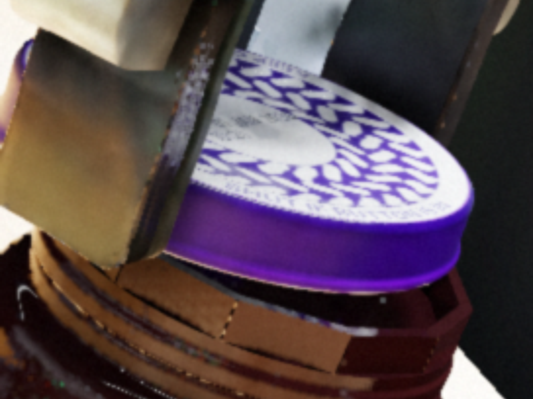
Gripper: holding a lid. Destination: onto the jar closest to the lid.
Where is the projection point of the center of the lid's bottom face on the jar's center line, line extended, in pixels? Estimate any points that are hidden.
(286, 205)
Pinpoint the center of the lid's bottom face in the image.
(233, 180)
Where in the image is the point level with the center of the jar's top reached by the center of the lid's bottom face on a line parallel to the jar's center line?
(224, 202)
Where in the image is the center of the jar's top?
(277, 227)
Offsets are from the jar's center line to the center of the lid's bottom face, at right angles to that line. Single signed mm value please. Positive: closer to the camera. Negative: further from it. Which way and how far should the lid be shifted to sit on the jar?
1.3
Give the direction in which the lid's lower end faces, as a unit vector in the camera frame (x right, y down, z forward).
[-0.36, 0.89, 0.27]
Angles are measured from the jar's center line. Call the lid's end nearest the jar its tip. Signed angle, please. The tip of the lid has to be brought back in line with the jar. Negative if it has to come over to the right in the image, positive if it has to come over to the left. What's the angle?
4°
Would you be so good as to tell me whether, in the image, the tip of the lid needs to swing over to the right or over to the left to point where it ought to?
It needs to swing 4° over to the left.
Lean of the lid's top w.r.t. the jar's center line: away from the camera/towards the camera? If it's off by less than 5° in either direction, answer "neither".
neither
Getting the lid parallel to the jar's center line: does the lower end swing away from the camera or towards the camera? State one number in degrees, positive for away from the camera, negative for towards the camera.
-1
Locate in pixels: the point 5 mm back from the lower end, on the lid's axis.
(244, 148)
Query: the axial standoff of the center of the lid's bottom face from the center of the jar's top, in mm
3.5
